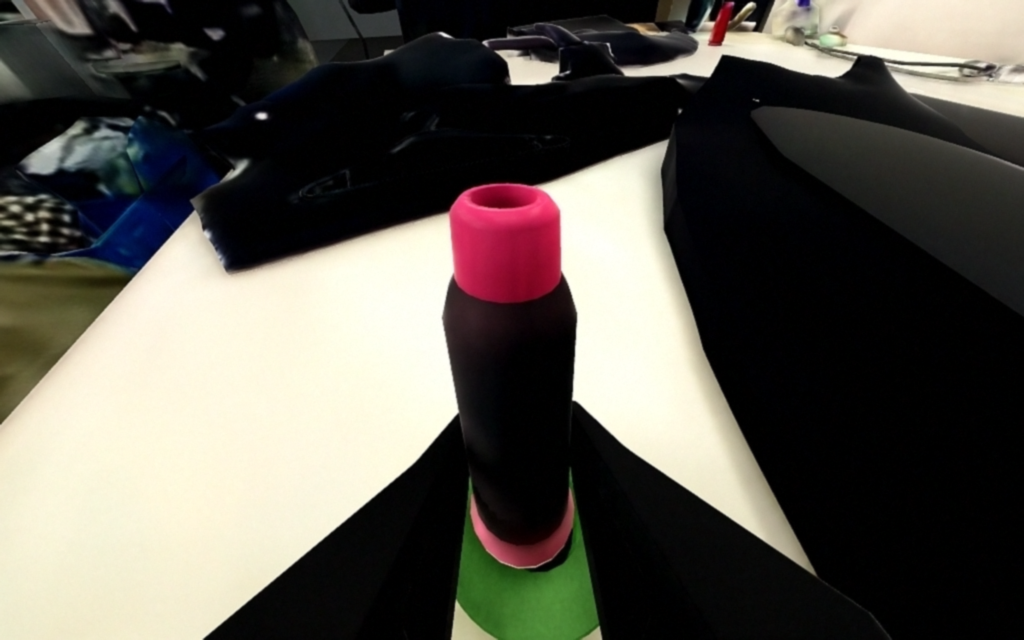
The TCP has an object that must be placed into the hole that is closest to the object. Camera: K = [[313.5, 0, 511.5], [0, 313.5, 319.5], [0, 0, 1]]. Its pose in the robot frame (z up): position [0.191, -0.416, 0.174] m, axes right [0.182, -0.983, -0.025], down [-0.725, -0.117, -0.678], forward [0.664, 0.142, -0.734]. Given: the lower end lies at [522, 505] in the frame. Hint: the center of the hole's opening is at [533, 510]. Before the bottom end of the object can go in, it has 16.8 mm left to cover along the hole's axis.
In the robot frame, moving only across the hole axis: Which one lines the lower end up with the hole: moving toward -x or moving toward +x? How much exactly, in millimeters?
+x, 2.8 mm
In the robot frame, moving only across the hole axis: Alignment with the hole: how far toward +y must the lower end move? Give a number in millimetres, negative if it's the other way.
-4.7
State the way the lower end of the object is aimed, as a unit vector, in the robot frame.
[-0.15, -0.03, -0.99]
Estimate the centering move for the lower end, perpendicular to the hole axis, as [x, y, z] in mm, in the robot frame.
[2.8, -4.7, 0.0]
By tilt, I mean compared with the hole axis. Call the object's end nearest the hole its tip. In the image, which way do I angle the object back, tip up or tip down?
Tip up
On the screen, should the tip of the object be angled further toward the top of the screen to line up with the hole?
Yes
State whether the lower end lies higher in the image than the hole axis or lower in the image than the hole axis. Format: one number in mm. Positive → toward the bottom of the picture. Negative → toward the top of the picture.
1.9
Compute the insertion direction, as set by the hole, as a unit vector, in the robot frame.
[0.00, 0.00, -1.00]
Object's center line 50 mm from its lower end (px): [520, 434]
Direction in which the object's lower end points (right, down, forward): [0.03, 0.79, 0.62]
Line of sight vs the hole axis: 12°
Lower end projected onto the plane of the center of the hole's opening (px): [522, 515]
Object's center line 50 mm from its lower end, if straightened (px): [521, 461]
